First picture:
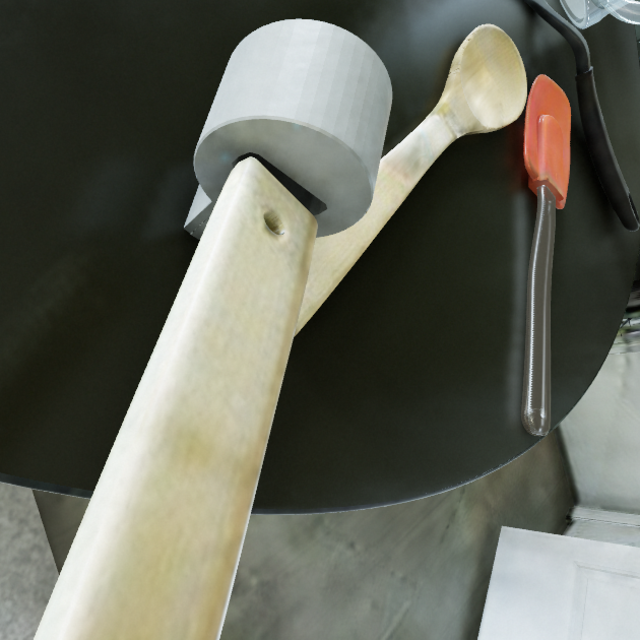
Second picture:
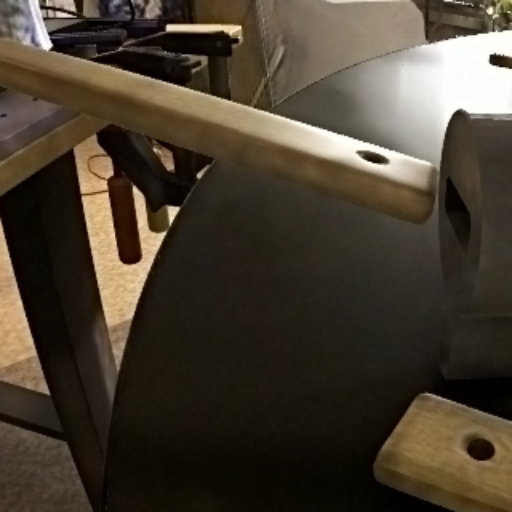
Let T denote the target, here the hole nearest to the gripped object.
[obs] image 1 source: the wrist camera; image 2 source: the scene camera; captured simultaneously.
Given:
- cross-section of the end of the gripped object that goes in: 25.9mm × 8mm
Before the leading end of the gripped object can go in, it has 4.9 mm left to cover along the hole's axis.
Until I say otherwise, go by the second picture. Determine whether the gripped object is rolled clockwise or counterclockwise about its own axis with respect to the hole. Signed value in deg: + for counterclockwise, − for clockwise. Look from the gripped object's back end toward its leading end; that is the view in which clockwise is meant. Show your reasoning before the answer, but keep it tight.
Across its leading end, its midline runs from [430, 209] to [439, 181]
Matched to the hole, that would run from [430, 209] to [439, 181]
So it's rolled about 0°
Final answer: 0
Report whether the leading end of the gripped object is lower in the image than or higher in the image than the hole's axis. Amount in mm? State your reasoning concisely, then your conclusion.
Leading end at [434, 195], hole at [456, 213]
Gap along the axis ≈ 4.9 mm
Pushed straight in, it lands at [455, 195]
Its miss has a component of 17.4 px up in the image
Scale that way ≈ 4.39 px/mm
Offset = 17.4 / 4.39 = 4.0 mm
Final answer: higher, 4.0 mm
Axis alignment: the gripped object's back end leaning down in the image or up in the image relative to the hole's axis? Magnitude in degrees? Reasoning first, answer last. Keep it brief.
Leading end at [434, 195]
50 mm back along its center line: [228, 133]
If it were straight, that would be at [215, 196]
The difference has a component of 64.4 px up in the image
At about 4.32 px/mm, that's 64.4 / 4.32 = 14.9 mm
Its back end leans asin(14.9 / 50) = 17° that way, so its leading end points down in the image
Final answer: up, 17 degrees
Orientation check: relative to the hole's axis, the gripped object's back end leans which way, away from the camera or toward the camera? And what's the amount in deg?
away, 5 degrees
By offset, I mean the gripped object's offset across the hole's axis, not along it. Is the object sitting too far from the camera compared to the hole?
Yes
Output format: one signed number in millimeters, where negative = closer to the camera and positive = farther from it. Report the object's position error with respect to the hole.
0.8
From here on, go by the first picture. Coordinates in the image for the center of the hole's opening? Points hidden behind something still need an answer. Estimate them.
[280, 187]
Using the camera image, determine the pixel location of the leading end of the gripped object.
[277, 192]
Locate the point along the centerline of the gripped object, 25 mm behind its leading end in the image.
[254, 257]
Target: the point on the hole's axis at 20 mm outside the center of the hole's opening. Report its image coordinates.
[261, 251]
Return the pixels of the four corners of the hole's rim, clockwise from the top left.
[227, 164], [250, 147], [331, 208], [305, 220]
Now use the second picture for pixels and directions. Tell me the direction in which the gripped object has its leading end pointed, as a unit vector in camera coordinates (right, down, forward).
[0.95, 0.29, -0.11]
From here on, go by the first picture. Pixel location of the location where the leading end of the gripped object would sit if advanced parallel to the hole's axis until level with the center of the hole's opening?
[282, 177]
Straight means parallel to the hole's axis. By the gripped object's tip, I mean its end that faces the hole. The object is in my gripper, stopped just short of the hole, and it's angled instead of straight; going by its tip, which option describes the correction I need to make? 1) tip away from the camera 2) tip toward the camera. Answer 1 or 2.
2
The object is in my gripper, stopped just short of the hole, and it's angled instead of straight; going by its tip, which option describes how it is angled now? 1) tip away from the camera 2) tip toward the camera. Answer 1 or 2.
1
